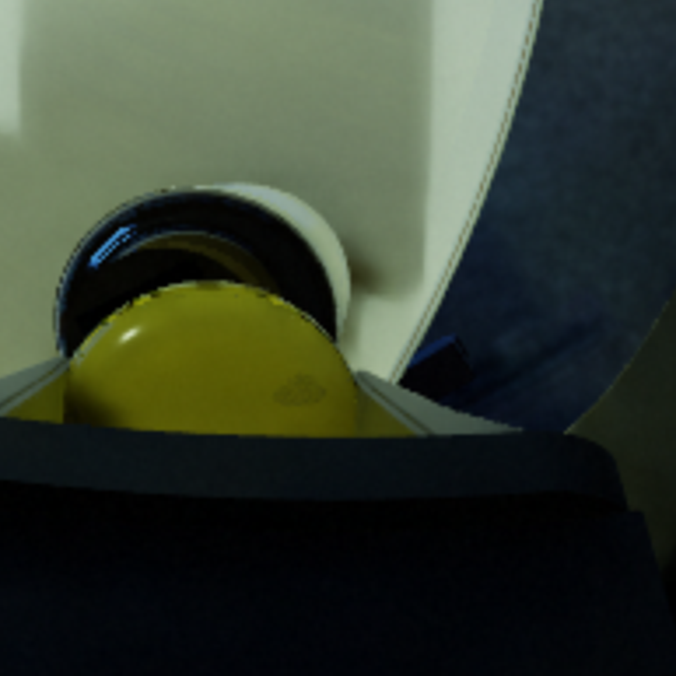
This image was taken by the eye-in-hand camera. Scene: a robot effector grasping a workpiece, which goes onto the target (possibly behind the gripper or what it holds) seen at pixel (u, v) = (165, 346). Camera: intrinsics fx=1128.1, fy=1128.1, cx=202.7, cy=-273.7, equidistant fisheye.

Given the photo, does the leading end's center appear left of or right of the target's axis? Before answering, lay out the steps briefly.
Leading end at (209, 414), target at (165, 346)
Gap along the axis ≈ 11.0 mm
Pushed straight on, it lands at (220, 400)
Its miss has a component of 54.5 px right
Scale that way ≈ 6.62 px/mm
Offset = 54.5 / 6.62 = 8.2 mm
Final answer: right

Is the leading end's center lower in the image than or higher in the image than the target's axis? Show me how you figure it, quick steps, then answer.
Leading end at (209, 414), target at (165, 346)
Gap along the axis ≈ 11.0 mm
Pushed straight on, it lands at (220, 400)
Its miss has a component of 52.2 px down in the image
Scale that way ≈ 6.24 px/mm
Offset = 52.2 / 6.24 = 8.4 mm
Final answer: lower
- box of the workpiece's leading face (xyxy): [68, 281, 350, 541]
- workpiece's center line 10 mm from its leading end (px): (208, 429)
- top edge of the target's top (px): (166, 246)
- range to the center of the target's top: 17.8 cm
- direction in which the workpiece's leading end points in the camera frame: [0.01, 0.40, 0.92]
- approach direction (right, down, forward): [0.15, 0.38, 0.91]
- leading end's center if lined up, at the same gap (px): (151, 357)
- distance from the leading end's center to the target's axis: 11.7 mm
